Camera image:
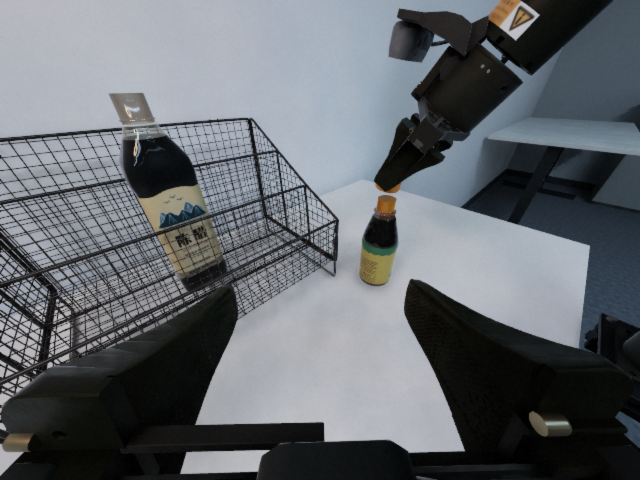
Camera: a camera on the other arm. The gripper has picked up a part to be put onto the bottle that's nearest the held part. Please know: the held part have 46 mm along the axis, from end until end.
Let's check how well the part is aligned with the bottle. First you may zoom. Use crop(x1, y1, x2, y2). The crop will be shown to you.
crop(330, 130, 430, 230)
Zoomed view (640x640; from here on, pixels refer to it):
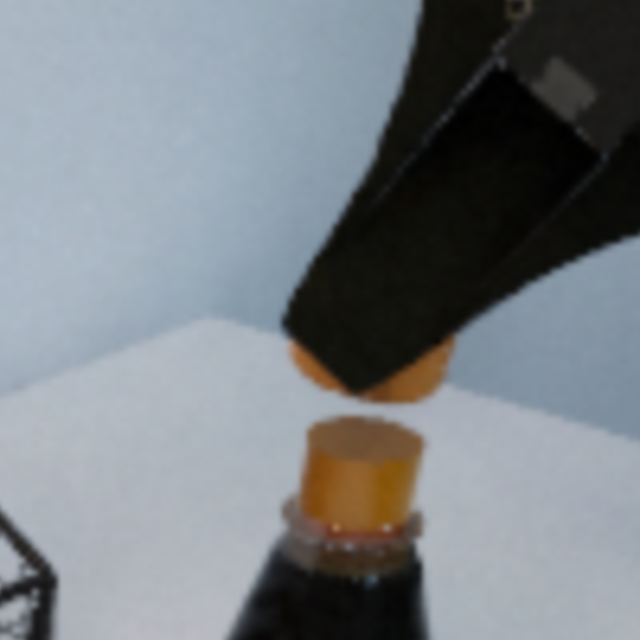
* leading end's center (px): (364, 366)
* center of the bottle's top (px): (365, 439)
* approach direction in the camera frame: [0.01, 0.82, 0.57]
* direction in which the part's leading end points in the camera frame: [-0.10, 0.75, 0.66]
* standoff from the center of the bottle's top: 20 mm
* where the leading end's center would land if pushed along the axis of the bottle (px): (348, 458)
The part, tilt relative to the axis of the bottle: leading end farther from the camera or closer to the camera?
farther
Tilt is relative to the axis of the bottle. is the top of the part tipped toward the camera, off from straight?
yes
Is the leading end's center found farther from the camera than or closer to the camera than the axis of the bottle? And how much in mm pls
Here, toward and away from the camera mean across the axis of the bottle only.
Hard to tell from this view: probably between 14 mm closer and 1 mm farther. I'd look again from closer, or from another side.
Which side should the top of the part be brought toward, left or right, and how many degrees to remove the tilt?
Left, 8°
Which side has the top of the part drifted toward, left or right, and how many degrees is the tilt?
Right, 8°
